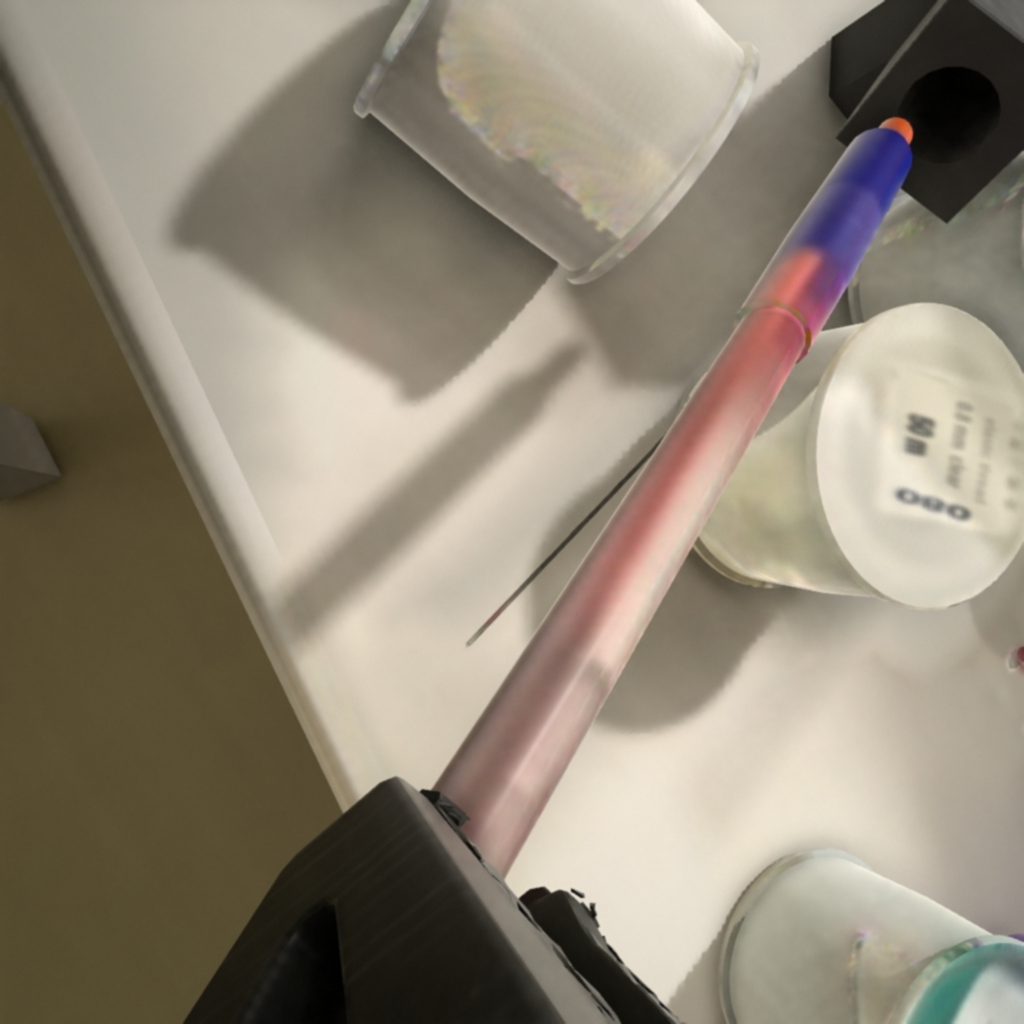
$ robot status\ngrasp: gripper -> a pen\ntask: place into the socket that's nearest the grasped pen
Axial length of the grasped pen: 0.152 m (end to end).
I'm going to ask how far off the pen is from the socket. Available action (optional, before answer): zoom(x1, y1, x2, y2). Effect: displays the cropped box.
zoom(684, 0, 1024, 340)
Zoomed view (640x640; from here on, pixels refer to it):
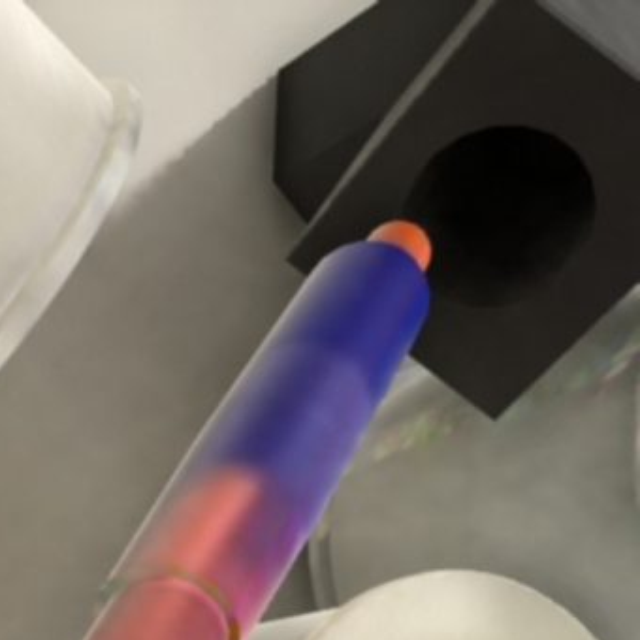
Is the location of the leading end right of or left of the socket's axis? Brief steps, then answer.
Leading end at [400, 247], socket at [495, 219]
Gap along the axis ≈ 9.2 mm
Pushed straight in, it lands at [425, 206]
Its miss has a component of 67.3 px left
Scale that way ≈ 11.45 px/mm
Offset = 67.3 / 11.45 = 5.9 mm
So: left
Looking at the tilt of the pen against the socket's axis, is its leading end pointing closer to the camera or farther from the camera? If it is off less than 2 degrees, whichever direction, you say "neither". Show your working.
Leading end at [400, 247]
50 mm back along its center line: [227, 531]
If it were straight, that would be at [222, 535]
The difference has a component of 6.3 px closer to the camera
At about 12.96 px/mm, that's 6.3 / 12.96 = 0.5 mm
Its rear end leans asin(0.5 / 50) = 1° that way, so its leading end points farther from the camera
So: neither
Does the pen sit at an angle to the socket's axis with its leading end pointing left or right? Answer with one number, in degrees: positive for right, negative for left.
0
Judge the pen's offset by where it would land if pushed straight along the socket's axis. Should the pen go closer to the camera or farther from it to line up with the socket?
Closer
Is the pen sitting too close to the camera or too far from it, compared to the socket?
Too far
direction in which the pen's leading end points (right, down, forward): [0.49, -0.65, 0.58]
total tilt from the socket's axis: 1 degree
